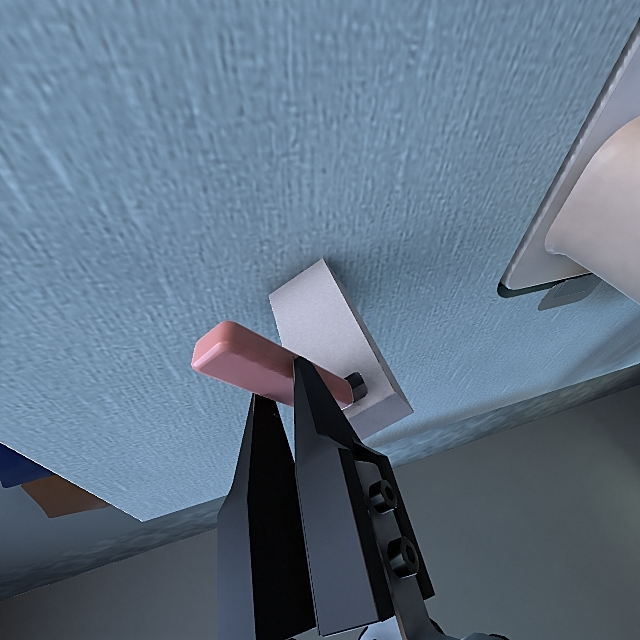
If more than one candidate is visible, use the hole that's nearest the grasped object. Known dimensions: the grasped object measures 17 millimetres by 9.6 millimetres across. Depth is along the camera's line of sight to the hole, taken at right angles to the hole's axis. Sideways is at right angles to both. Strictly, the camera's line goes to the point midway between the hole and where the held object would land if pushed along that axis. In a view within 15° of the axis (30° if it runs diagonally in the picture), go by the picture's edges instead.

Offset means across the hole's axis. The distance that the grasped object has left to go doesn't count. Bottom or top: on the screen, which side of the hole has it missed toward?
bottom
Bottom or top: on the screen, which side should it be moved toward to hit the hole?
top
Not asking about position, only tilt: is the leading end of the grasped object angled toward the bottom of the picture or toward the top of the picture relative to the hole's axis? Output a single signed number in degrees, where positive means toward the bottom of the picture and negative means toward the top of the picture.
-7.6
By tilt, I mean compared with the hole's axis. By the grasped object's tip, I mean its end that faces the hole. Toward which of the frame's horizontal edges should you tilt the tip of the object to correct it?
Toward the bottom edge
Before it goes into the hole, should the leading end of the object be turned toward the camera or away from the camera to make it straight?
away
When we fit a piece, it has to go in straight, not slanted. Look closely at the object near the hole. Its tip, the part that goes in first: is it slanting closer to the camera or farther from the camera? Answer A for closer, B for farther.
A
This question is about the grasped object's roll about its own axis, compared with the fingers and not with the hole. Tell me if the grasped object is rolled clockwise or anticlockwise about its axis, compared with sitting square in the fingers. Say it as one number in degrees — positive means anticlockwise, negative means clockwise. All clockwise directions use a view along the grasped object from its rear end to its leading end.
-7.0
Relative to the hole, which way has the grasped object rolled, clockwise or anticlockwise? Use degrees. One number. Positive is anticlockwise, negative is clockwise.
-10.9
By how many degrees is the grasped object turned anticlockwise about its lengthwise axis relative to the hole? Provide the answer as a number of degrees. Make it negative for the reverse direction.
-10.9
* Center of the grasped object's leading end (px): [338, 401]
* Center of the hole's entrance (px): [343, 393]
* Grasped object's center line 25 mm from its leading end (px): [291, 380]
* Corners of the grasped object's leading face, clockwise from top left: [321, 398], [352, 382], [356, 405], [324, 419]
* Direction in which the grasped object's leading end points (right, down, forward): [0.65, 0.44, 0.62]
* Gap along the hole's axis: 1 mm
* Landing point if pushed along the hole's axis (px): [339, 402]
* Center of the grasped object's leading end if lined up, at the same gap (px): [342, 391]
